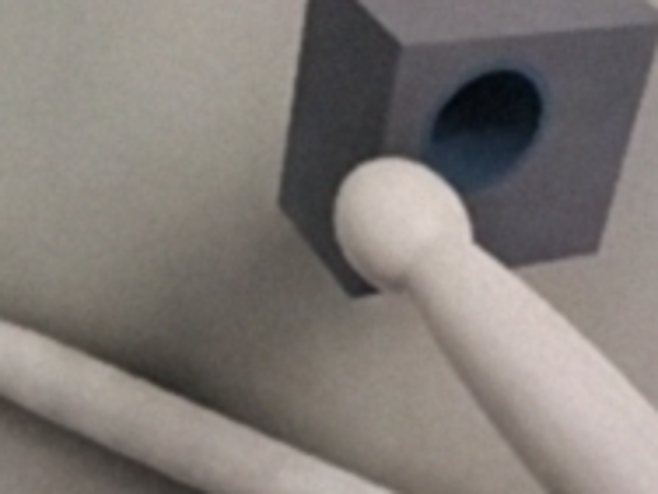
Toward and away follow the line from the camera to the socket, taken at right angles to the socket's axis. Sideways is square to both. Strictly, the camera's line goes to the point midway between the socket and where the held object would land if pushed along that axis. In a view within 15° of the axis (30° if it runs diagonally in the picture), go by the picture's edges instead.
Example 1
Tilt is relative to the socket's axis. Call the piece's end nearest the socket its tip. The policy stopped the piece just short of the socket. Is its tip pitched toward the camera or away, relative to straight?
Its tip is pitched toward the camera.
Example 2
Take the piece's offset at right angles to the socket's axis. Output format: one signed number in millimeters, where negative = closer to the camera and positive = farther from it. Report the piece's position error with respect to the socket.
-11
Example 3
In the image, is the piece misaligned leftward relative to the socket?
Yes
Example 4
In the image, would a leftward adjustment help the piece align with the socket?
No
